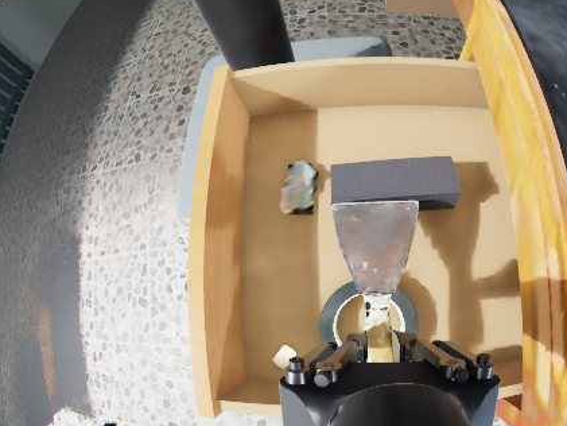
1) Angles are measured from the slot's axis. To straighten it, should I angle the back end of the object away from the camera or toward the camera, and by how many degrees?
Toward the camera, 8.2 degrees
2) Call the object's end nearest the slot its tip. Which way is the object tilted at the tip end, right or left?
Right
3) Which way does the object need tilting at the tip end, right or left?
Left
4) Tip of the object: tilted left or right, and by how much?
Right by 3.4°
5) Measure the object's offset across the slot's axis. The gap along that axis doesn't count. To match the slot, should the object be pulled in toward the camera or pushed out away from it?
Pushed out
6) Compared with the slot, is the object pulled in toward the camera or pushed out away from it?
Pulled in
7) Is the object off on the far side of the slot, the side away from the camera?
No
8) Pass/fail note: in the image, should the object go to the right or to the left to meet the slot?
To the right
